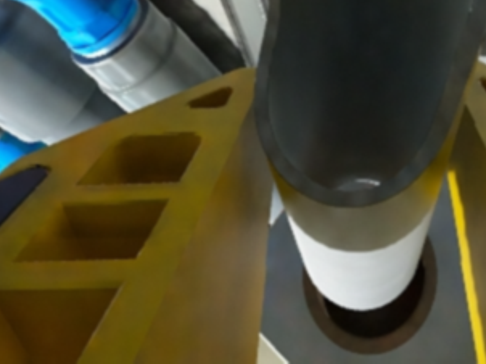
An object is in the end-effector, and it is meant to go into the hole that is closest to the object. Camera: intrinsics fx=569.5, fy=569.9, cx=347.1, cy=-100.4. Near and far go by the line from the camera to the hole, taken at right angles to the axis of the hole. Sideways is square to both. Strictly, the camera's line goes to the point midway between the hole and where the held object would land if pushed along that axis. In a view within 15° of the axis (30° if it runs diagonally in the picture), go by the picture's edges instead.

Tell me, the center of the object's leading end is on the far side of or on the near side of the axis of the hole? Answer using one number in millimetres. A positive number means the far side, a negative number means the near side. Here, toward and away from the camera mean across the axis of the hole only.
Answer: 0.6
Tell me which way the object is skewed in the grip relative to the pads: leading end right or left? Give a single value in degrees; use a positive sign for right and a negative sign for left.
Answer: -0.8
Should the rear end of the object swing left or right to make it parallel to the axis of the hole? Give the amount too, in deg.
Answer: Left, 4.6°
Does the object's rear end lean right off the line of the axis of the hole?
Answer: Yes
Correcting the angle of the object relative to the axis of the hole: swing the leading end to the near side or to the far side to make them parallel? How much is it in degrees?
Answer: Near side, 6.5°
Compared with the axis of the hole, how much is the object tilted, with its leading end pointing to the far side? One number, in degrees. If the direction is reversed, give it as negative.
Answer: 6.5
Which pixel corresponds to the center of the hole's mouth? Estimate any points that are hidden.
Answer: (369, 269)
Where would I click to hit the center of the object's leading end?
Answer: (360, 237)
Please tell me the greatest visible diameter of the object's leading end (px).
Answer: 136 px
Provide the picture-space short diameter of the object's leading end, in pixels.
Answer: 119 px
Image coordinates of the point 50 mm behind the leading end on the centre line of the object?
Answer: (358, 160)
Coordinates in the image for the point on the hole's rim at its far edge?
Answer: (348, 214)
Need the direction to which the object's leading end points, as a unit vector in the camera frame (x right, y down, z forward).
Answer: [0.02, 0.69, 0.73]
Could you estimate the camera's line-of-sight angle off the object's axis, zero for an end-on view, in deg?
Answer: 12.7°
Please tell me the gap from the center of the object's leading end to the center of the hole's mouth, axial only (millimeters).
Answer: 21.3 mm
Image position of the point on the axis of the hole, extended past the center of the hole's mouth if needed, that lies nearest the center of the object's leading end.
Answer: (358, 241)
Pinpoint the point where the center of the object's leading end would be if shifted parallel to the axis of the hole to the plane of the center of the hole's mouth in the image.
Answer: (371, 265)
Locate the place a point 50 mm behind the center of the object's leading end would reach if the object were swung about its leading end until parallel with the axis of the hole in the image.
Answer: (324, 139)
